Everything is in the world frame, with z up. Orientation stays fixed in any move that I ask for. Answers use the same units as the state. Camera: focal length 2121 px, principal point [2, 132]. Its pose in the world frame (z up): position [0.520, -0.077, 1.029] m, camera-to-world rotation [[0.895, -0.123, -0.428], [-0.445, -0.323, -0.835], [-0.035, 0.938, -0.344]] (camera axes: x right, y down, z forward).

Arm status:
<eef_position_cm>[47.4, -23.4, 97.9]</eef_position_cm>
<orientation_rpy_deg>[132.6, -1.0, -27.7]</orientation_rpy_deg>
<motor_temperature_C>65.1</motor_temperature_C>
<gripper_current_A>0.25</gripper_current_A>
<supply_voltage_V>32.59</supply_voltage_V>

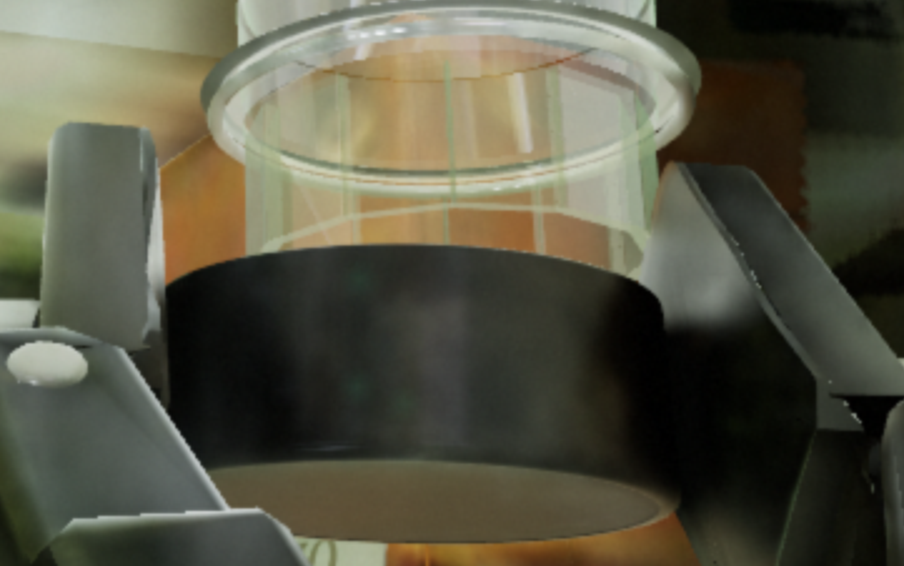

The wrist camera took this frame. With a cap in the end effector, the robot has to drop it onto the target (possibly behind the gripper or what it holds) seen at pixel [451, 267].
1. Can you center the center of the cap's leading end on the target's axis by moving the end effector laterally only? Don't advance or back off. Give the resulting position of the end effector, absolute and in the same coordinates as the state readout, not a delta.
[47.5, -24.5, 97.9]
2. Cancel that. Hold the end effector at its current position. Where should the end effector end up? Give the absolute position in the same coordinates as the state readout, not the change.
[47.4, -23.4, 97.9]
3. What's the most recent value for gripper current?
0.25 A
